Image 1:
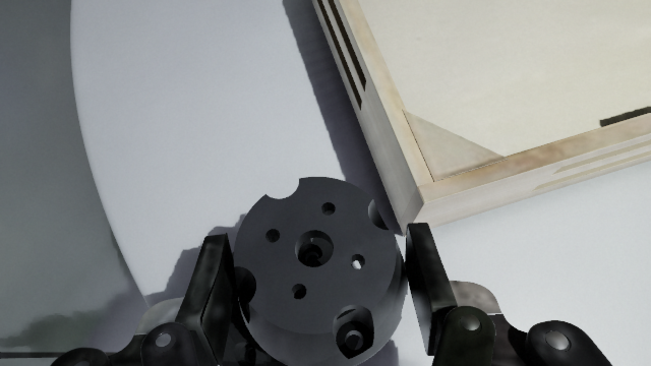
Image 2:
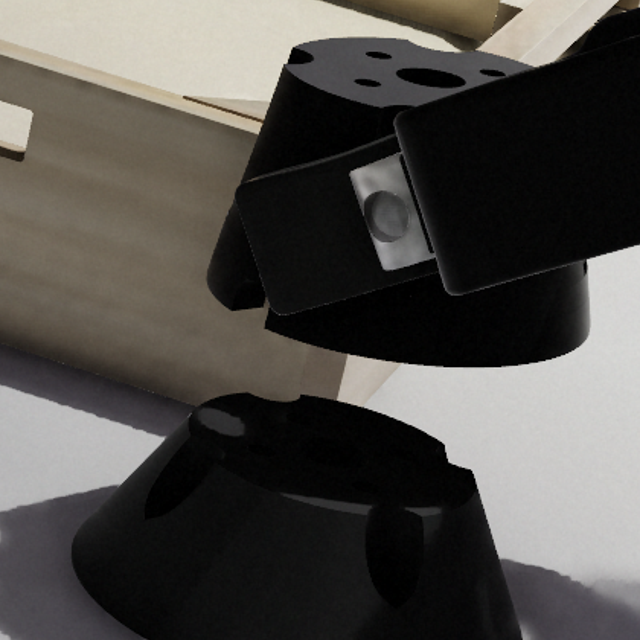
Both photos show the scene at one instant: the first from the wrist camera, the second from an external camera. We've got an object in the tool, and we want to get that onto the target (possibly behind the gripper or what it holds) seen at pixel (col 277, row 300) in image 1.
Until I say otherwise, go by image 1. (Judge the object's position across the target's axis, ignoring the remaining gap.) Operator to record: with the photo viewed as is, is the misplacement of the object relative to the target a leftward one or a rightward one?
Rightward
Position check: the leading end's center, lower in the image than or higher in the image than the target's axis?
Higher
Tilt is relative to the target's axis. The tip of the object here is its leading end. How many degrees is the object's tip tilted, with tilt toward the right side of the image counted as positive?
2°
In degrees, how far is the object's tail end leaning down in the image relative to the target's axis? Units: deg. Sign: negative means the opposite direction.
-5
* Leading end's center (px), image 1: (322, 280)
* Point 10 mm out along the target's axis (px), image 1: (274, 297)
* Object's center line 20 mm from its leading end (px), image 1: (318, 265)
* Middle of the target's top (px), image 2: (332, 452)
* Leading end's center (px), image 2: (398, 300)
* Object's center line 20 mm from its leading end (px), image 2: (415, 182)
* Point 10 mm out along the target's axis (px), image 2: (346, 395)
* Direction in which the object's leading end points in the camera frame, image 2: [-0.13, 0.93, 0.34]
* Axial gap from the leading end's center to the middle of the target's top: 20.8 mm
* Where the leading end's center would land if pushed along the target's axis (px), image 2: (369, 417)
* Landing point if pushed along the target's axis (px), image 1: (323, 287)
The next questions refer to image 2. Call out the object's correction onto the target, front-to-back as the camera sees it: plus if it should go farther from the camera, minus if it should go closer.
-19.3 mm
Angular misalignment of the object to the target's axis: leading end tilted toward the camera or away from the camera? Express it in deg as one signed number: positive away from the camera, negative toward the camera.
-1
